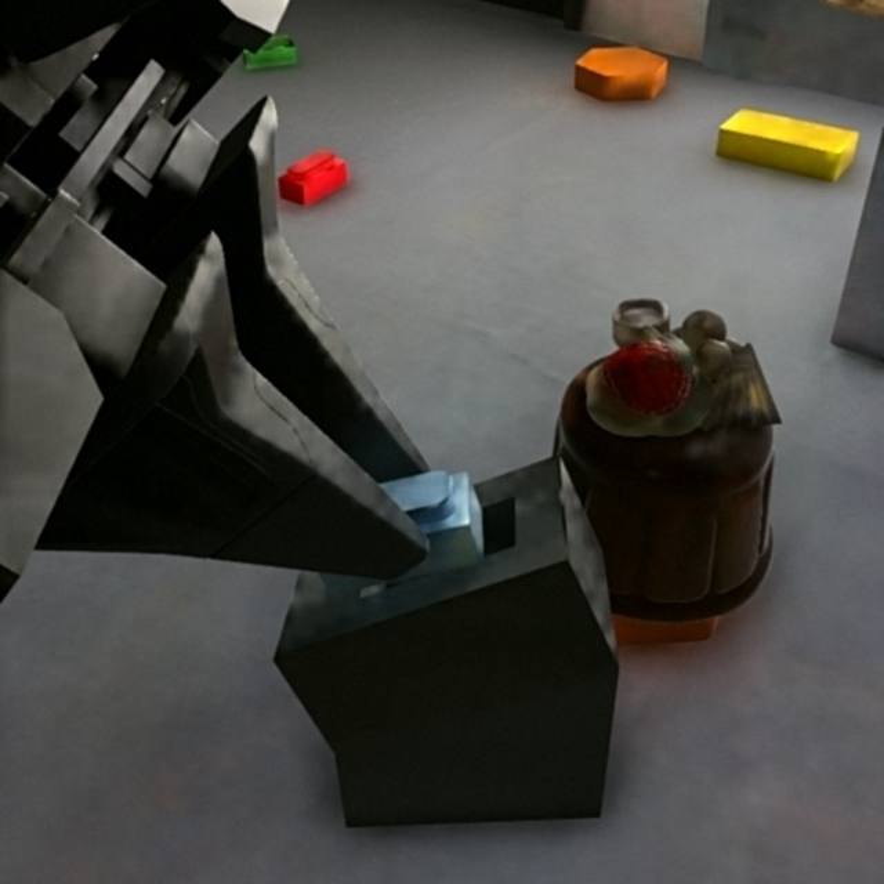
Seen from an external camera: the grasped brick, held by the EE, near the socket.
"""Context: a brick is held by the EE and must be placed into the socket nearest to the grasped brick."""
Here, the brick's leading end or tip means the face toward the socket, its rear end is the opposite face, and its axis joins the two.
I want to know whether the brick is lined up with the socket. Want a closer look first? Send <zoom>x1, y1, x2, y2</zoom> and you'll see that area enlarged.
<zoom>170, 330, 590, 750</zoom>
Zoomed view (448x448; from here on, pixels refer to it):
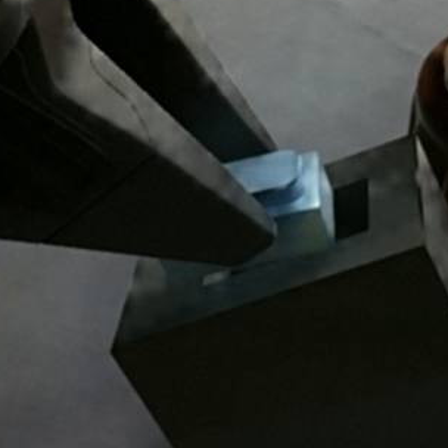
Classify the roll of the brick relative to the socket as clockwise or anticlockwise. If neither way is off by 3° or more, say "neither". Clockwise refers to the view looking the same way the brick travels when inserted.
neither
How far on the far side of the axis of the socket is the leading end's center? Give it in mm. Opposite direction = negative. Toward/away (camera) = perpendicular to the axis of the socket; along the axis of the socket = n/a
-4.0
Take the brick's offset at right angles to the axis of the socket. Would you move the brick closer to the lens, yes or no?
No
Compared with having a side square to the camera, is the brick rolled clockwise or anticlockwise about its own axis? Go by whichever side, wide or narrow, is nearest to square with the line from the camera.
clockwise
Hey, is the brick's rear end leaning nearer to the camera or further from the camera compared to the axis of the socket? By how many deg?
nearer, 11°
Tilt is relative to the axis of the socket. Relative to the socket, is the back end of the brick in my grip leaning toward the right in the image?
Yes
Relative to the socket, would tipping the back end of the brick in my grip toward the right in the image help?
No
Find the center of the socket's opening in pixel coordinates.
(286, 230)
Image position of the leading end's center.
(252, 236)
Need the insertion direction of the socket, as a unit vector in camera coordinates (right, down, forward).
[0.41, 0.81, 0.41]
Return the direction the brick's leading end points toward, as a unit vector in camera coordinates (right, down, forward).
[0.28, 0.77, 0.57]
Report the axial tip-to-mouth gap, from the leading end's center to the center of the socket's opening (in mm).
4.9 mm
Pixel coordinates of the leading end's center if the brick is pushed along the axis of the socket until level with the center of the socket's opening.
(263, 255)
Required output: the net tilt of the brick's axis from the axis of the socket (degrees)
12°
